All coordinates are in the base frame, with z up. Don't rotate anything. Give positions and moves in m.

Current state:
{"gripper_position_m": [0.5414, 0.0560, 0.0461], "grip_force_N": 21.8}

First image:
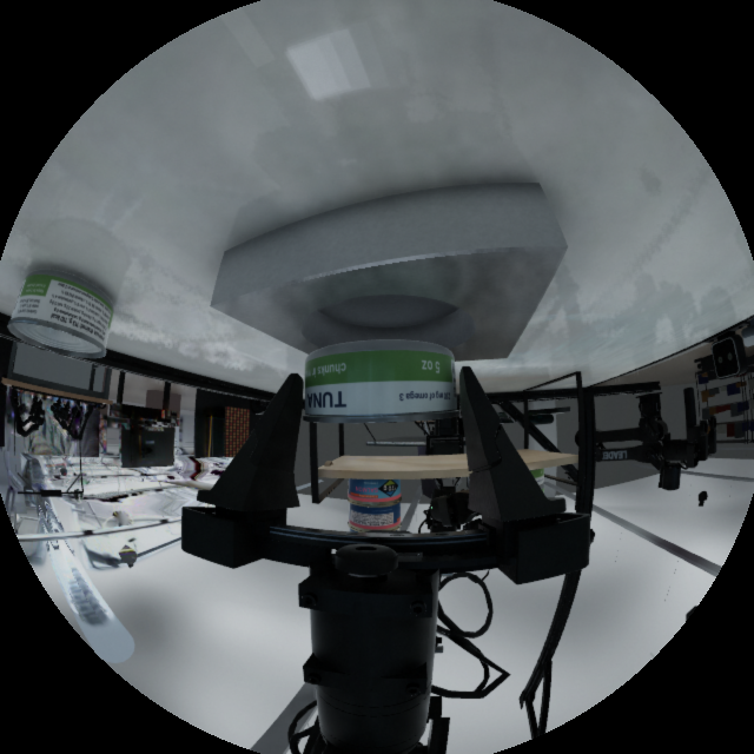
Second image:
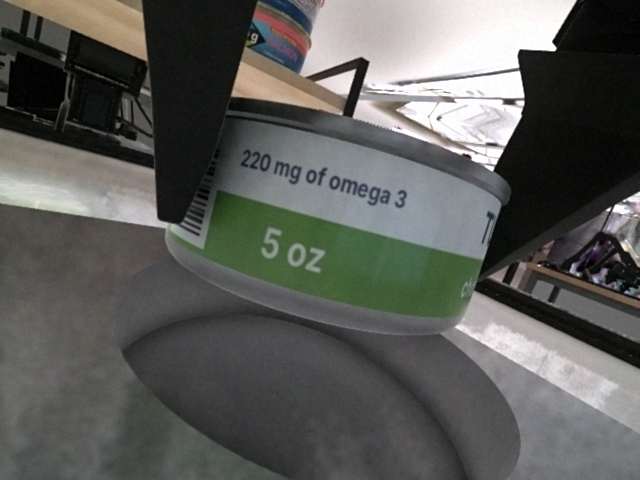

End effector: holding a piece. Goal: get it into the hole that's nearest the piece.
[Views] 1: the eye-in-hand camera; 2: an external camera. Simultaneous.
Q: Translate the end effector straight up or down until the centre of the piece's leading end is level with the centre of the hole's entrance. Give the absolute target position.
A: [0.5414, 0.0560, 0.0415]

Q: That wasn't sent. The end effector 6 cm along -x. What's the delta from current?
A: [-0.0600, 0.0000, 0.0000]
